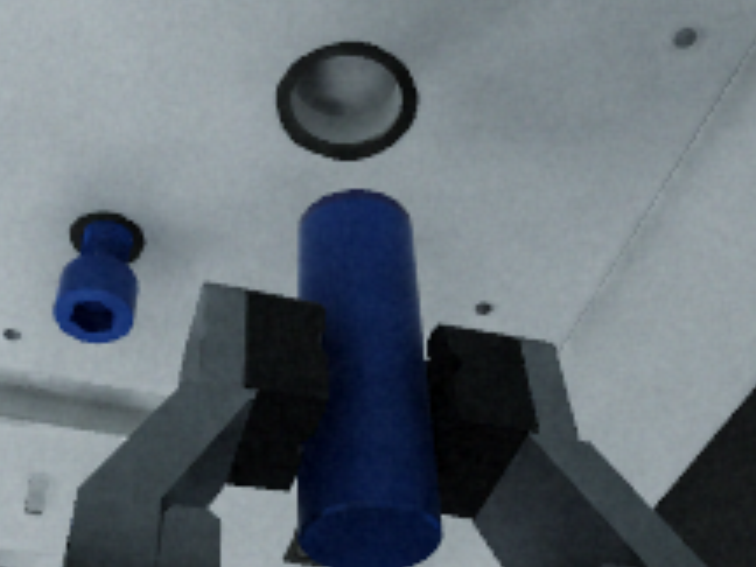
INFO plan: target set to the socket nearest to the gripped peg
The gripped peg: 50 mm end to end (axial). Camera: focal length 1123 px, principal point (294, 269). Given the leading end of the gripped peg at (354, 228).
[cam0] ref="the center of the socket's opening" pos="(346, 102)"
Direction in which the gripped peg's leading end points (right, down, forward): [0.00, -0.73, 0.68]
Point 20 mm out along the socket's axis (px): (350, 186)
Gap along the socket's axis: 2.34 cm
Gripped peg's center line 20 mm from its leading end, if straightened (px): (359, 332)
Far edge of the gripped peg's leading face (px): (356, 267)

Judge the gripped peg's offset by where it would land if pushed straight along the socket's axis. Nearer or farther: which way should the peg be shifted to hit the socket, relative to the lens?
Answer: Nearer

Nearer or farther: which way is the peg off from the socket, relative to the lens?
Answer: Farther
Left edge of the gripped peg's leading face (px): (297, 231)
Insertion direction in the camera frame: [0.01, -0.70, 0.72]
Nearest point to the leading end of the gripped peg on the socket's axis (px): (350, 202)
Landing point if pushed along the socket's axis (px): (350, 128)

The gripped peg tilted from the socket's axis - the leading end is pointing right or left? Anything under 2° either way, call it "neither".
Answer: neither
